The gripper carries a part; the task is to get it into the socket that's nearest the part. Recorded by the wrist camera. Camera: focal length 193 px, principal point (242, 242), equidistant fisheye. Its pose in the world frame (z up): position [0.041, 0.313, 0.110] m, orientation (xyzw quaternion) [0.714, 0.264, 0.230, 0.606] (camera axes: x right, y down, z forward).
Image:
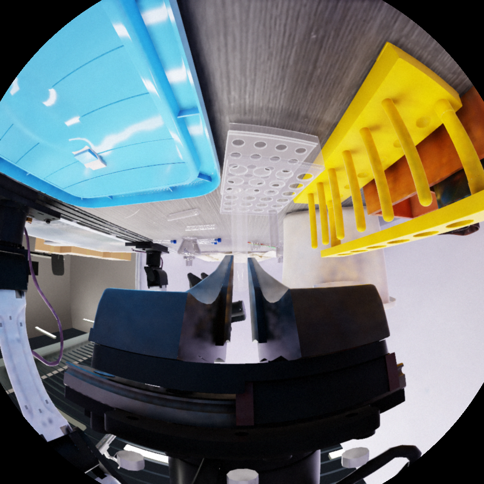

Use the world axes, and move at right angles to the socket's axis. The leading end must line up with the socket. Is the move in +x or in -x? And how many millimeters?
-x, 1.3 mm

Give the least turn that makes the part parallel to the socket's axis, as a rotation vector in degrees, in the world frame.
[-11, -10, 0]

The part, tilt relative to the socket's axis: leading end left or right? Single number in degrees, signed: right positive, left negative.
-0.8

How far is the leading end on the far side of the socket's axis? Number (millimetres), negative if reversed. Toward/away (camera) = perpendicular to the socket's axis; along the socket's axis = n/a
1.7

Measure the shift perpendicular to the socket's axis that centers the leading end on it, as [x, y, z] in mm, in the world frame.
[-1.3, 1.1, 0.0]

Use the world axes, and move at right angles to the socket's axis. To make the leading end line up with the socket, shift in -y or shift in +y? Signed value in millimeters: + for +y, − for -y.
1.1

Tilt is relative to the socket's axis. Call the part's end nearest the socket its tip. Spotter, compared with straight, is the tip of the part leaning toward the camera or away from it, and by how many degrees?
Toward the camera, 14.8°

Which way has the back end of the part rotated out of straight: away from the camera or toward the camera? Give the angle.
Away from the camera, 14.8°
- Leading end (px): (238, 187)
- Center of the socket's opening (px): (238, 170)
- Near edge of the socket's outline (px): (238, 165)
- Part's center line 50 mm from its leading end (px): (239, 254)
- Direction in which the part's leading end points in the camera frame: [-0.02, -0.99, -0.10]

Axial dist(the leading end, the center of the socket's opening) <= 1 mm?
No
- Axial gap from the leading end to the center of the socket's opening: 13.7 mm
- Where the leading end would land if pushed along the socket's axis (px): (238, 171)
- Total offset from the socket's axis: 1.7 mm
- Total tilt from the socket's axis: 14.8°
